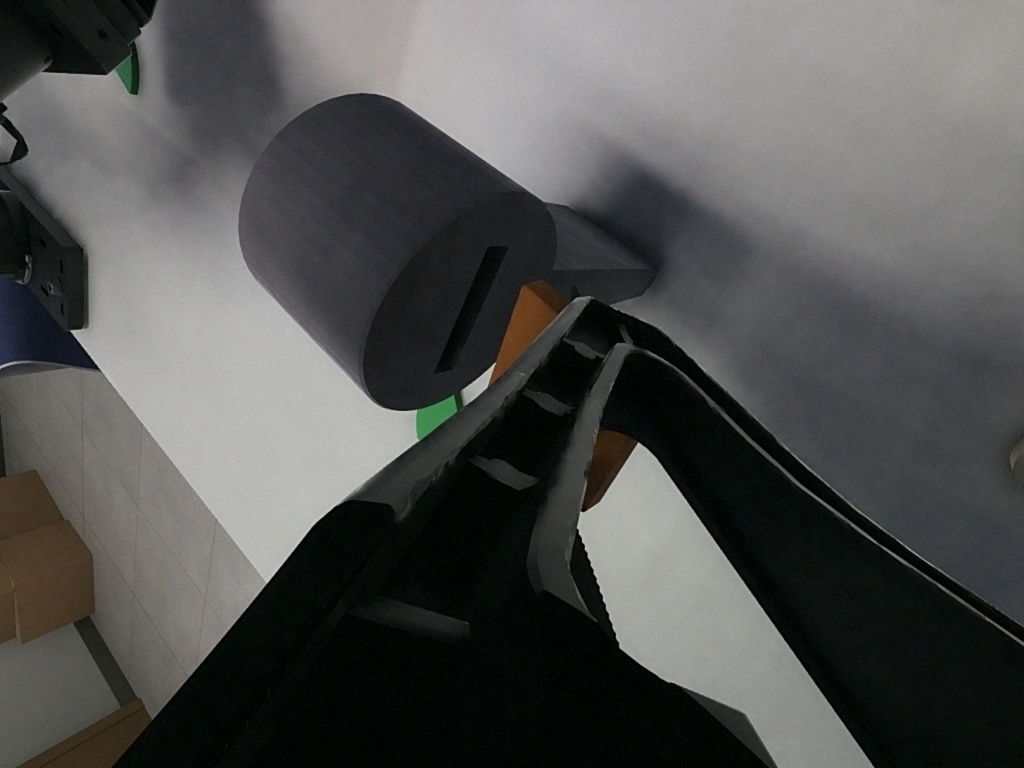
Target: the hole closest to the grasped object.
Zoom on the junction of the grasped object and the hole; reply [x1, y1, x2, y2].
[330, 130, 740, 540]
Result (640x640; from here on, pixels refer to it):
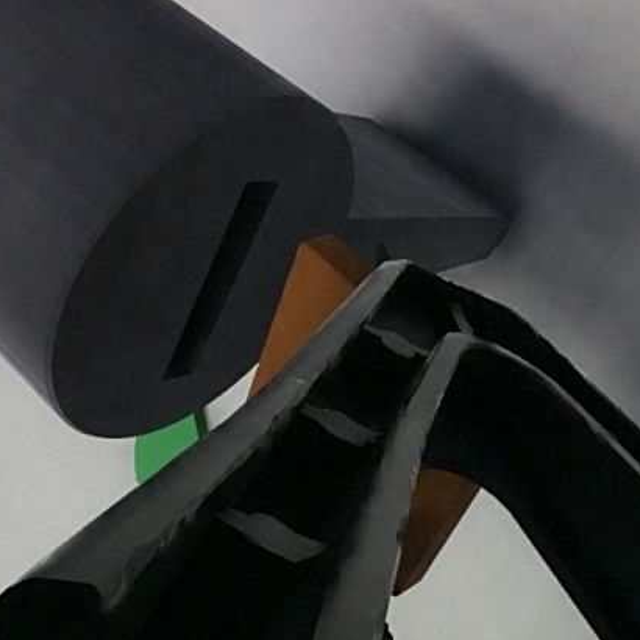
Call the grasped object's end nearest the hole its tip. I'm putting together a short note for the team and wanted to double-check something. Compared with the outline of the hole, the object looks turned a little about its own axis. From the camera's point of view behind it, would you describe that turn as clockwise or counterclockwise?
Counterclockwise
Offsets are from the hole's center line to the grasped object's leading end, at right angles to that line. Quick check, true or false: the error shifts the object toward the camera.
True
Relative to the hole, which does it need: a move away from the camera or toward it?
away
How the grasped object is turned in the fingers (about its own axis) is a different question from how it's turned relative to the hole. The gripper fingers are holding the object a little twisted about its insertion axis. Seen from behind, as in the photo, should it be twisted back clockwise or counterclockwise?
Clockwise
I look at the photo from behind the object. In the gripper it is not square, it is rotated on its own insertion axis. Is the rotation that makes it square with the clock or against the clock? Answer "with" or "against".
with
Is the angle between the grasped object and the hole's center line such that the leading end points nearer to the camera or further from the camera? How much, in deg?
4 degrees further
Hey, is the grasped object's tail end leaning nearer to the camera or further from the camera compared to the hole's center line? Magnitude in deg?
4 degrees nearer
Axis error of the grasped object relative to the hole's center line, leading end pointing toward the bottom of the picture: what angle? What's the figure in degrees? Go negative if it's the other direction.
-3
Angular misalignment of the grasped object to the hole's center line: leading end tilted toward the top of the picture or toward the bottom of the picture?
Up
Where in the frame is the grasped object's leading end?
(278, 337)
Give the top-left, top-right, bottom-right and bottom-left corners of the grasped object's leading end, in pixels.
(299, 238), (331, 230), (262, 417), (234, 429)
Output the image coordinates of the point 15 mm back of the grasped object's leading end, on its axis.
(378, 434)
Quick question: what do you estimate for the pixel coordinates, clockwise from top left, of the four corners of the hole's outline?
(246, 181), (279, 180), (193, 373), (160, 382)
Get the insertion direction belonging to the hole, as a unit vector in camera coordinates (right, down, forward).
[-0.69, -0.62, 0.37]
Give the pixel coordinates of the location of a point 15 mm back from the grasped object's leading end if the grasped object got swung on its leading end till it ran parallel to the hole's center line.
(386, 429)
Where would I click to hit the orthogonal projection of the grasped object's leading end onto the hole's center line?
(297, 354)
